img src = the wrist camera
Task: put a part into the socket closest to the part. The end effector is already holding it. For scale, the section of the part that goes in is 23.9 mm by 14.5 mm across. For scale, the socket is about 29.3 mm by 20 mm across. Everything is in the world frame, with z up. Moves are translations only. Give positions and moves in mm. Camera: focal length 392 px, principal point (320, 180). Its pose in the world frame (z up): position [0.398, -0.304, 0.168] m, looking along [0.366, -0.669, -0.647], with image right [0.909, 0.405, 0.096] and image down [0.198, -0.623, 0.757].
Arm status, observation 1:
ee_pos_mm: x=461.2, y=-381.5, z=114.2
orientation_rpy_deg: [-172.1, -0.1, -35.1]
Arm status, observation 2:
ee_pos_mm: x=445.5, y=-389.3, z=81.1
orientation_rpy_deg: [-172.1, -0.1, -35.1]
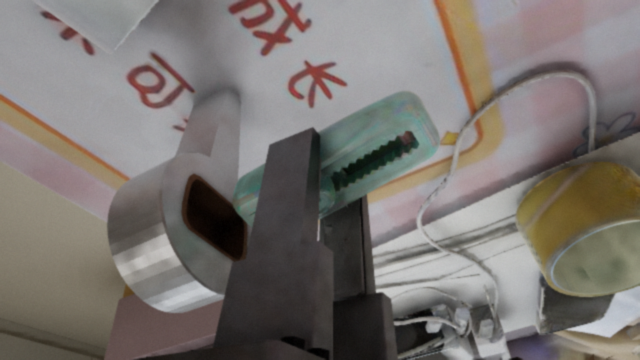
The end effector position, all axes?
x=445.5, y=-389.3, z=81.1

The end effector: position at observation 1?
x=461.2, y=-381.5, z=114.2

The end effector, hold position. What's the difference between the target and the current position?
x=0.0, y=0.0, z=0.0
